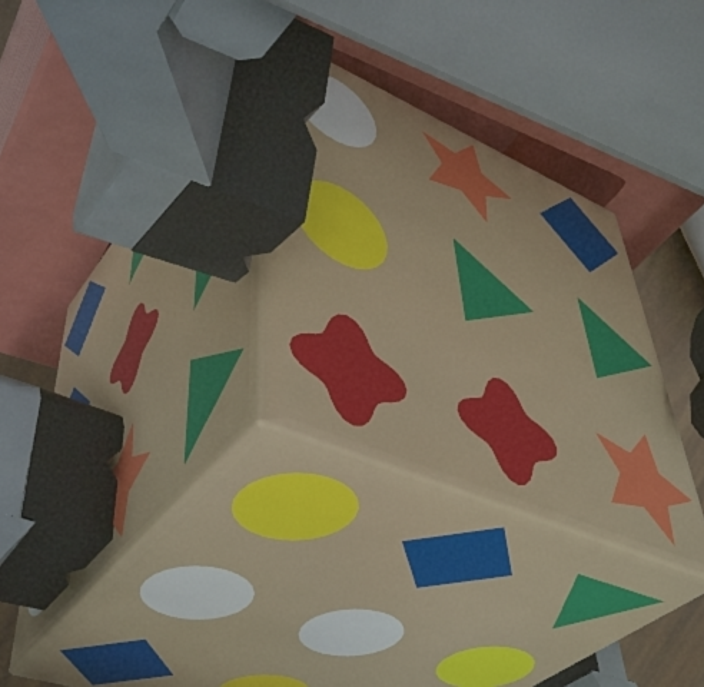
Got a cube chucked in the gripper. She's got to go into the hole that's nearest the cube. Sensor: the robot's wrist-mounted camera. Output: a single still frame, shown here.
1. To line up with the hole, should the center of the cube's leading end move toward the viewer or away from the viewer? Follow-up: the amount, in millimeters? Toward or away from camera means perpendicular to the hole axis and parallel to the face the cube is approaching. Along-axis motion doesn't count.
0.4 mm toward
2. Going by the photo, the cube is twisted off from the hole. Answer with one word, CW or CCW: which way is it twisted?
CW
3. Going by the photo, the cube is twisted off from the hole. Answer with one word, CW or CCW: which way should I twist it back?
CCW
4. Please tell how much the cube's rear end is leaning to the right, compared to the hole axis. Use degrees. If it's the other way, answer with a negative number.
0.0
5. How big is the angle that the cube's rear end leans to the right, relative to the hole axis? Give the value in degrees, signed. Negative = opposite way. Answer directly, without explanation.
0.0
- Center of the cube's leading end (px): (332, 260)
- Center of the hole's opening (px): (338, 248)
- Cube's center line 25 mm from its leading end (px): (339, 401)
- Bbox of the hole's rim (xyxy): [73, 5, 630, 410]
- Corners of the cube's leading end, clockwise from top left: (262, 21), (617, 211), (380, 421), (66, 305)
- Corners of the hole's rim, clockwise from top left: (239, 5), (630, 181), (404, 410), (73, 309)
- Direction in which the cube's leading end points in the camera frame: [-0.04, -0.76, 0.64]
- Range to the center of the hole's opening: 15.6 cm
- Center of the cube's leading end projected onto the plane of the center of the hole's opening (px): (332, 250)
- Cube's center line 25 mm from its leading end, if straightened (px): (340, 401)
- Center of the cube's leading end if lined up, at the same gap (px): (338, 257)
